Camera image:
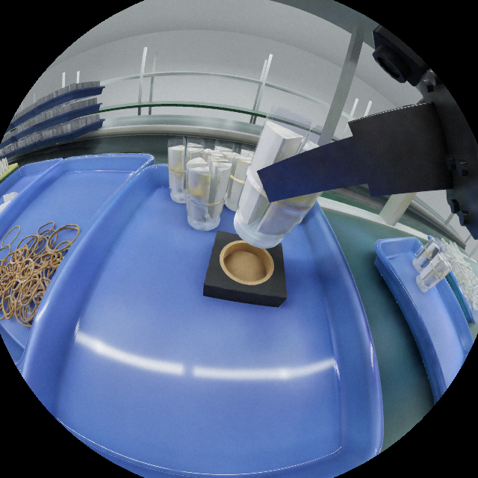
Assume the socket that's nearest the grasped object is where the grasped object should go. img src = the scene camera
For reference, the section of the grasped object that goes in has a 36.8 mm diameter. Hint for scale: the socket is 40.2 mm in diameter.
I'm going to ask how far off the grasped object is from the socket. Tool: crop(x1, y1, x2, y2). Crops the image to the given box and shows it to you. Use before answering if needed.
crop(140, 80, 400, 340)
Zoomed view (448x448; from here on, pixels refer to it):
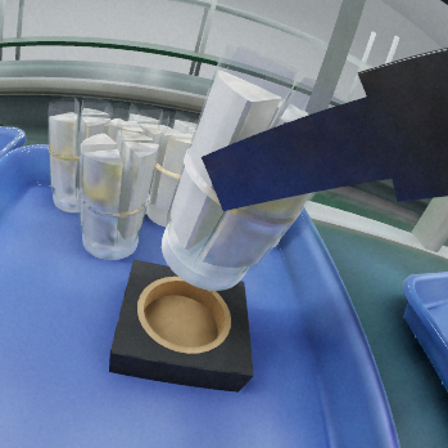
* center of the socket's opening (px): (185, 311)
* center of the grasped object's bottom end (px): (203, 254)
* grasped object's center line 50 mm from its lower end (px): (258, 153)
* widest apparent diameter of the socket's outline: 84 px
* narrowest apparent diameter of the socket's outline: 64 px
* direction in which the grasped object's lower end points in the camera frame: [-0.27, 0.58, 0.77]
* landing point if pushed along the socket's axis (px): (185, 305)

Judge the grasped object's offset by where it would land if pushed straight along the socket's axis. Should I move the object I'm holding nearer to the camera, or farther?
I should move it nearer.

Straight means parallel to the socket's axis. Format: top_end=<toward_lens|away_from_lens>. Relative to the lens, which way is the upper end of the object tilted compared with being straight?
top_end=toward_lens

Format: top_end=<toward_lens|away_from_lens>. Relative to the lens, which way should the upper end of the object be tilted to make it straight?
top_end=away_from_lens

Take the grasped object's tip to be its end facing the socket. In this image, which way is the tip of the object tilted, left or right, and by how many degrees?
Left, 7 degrees

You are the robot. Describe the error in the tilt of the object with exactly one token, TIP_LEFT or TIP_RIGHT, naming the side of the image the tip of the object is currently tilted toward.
TIP_LEFT
